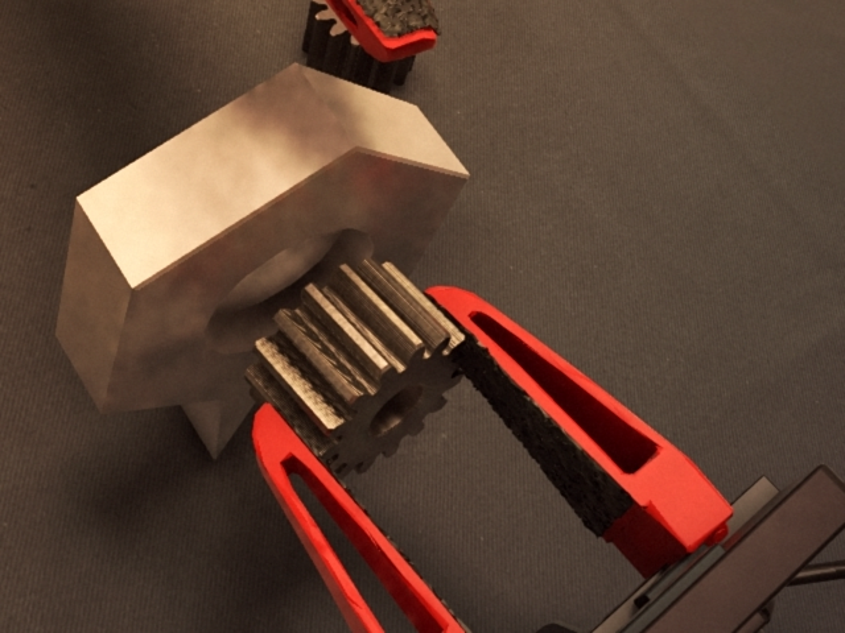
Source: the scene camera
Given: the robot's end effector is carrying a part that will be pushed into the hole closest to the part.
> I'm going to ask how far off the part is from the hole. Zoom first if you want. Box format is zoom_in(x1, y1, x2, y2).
zoom_in(150, 150, 500, 500)
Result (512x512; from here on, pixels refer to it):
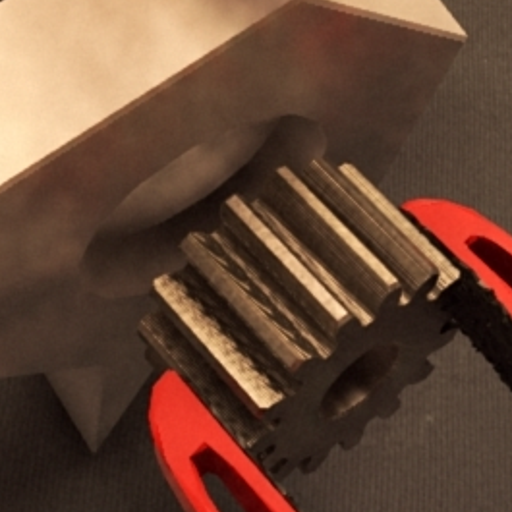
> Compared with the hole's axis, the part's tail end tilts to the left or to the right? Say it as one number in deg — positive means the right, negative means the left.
8
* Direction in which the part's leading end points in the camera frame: [-0.65, -0.65, 0.39]
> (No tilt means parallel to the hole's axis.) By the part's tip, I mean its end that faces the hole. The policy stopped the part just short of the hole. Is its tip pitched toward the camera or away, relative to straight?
Its tip is pitched away from the camera.
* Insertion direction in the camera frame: [-0.56, -0.78, 0.29]
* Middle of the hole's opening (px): (206, 210)
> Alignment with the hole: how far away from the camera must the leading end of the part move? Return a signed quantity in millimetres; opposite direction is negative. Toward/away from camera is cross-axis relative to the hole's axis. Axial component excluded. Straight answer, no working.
3.4
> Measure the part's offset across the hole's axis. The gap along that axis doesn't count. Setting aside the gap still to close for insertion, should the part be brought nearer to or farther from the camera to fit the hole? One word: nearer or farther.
farther
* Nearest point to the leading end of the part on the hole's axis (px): (249, 274)
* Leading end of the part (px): (252, 264)
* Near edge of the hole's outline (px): (172, 160)
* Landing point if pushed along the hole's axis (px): (207, 198)
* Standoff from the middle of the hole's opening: 12.7 mm
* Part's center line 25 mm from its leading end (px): (358, 378)
